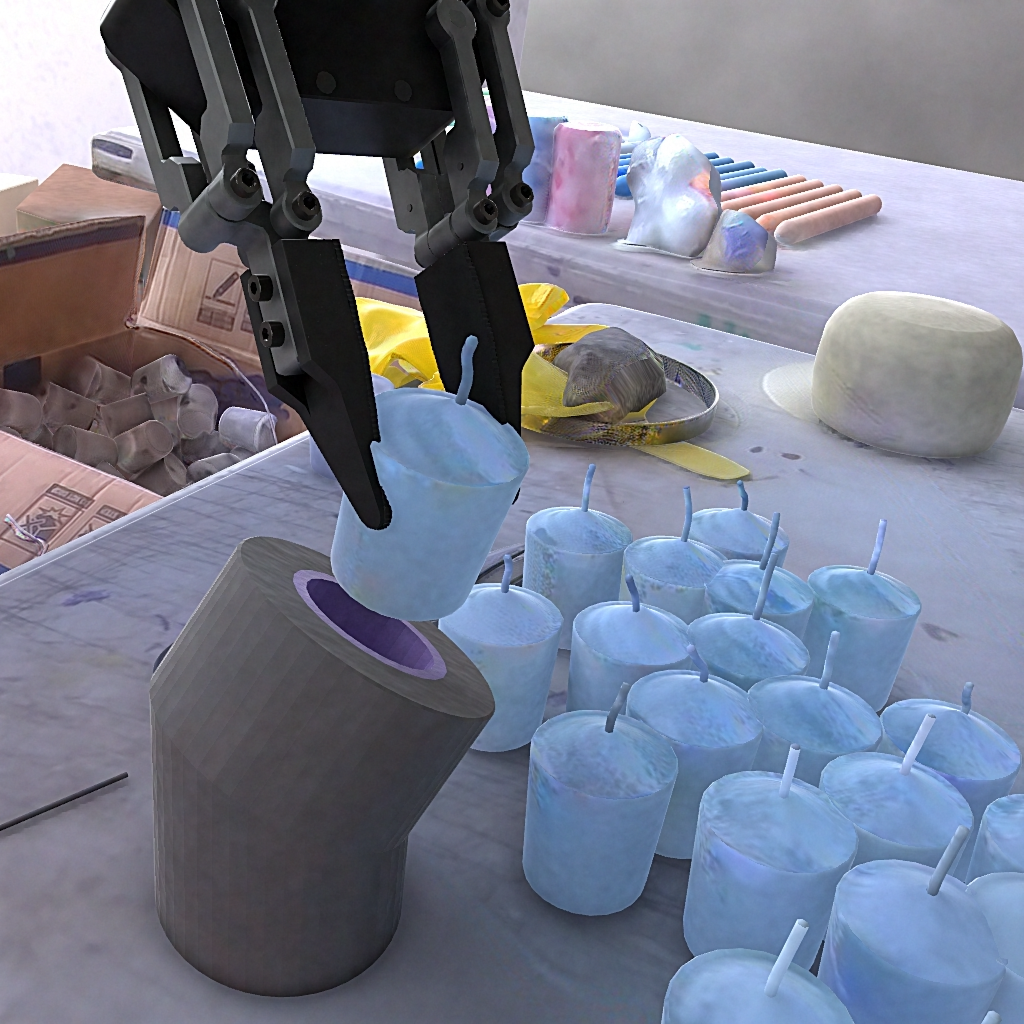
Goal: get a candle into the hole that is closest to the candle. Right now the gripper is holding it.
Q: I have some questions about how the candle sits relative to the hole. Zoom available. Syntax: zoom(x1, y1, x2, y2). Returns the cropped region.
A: zoom(80, 190, 690, 800)
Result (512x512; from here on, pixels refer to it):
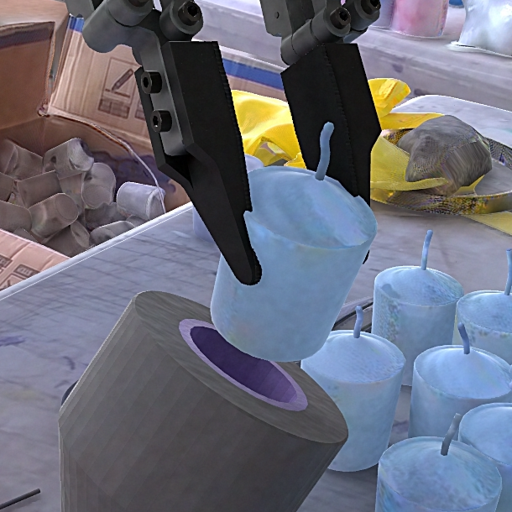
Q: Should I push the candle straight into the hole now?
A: Not yet. Swing the candle's rear end 12.5° to the right and 25.6° away from the viewer, pivoting on its leading end. Move the candle 1 mm to the right and 2 mm away from the viewer. Then push it straight in.
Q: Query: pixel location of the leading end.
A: (268, 324)
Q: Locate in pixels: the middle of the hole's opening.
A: (244, 363)
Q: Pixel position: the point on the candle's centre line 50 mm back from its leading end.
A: (318, 174)
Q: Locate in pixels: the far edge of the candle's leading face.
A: (282, 292)
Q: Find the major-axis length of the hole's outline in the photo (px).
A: 127 px
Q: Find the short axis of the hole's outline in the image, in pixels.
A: 36 px
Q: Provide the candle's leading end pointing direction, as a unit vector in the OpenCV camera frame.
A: [-0.30, 0.78, 0.55]
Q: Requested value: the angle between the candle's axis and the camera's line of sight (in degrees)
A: 52.2°
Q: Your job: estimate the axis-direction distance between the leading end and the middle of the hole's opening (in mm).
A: 14 mm
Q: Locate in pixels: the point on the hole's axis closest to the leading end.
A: (271, 324)
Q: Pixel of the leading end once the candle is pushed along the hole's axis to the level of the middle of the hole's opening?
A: (241, 363)
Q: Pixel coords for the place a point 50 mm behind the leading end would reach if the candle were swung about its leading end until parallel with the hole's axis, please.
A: (369, 175)
